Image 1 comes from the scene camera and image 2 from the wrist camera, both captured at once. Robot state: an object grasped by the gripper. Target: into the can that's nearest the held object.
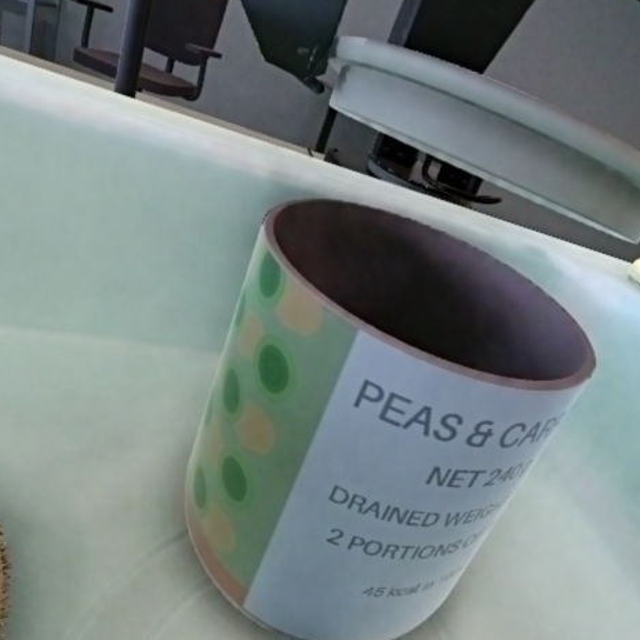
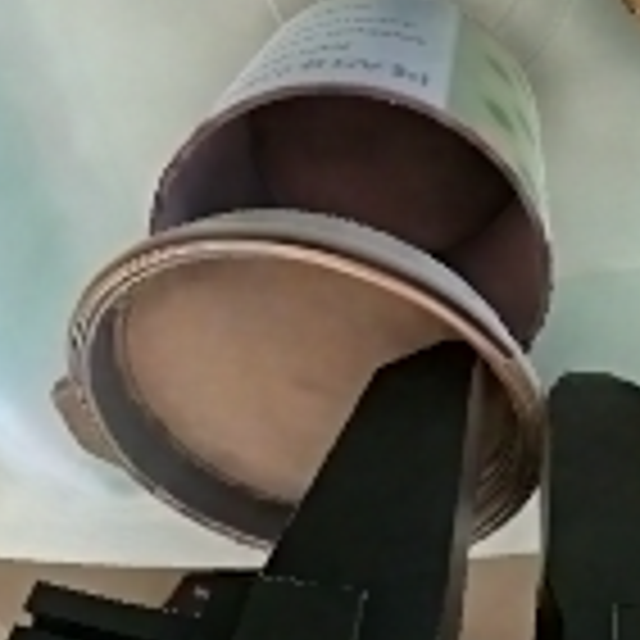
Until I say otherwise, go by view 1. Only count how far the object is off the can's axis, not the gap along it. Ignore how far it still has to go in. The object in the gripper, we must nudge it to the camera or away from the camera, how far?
To the camera, 5.6 mm.

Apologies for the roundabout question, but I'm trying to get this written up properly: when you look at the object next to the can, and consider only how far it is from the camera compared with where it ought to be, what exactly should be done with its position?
Move it closer to the camera

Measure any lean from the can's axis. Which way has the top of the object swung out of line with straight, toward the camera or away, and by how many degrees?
Away from the camera, 6°
